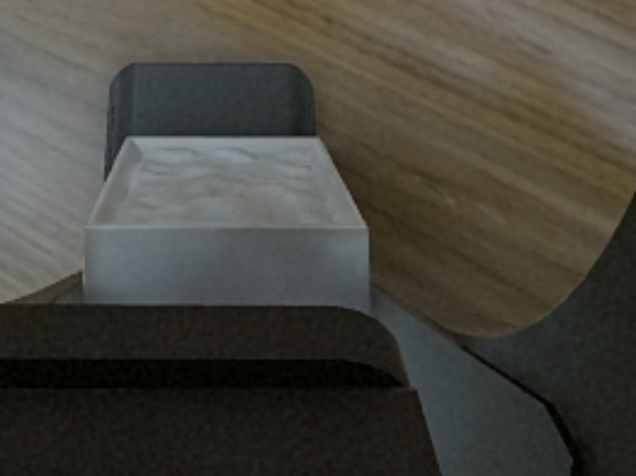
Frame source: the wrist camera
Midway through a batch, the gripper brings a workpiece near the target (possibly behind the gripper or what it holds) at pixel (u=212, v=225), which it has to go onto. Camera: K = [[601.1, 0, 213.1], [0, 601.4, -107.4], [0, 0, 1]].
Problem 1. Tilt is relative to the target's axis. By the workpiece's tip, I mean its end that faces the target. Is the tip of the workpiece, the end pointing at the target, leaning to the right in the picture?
Yes

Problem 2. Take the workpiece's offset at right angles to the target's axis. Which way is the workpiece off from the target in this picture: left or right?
right

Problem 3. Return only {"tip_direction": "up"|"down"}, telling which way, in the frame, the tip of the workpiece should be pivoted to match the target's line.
{"tip_direction": "down"}

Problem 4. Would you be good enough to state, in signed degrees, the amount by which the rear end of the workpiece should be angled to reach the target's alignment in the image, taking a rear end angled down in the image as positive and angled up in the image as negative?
-17°

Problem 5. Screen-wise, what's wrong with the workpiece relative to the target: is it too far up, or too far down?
It's too far down on the screen.

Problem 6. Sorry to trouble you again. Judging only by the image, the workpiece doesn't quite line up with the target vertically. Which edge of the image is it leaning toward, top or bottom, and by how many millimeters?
Bottom, 1.7 mm

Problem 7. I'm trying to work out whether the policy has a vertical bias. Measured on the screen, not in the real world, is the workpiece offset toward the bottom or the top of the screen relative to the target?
Bottom
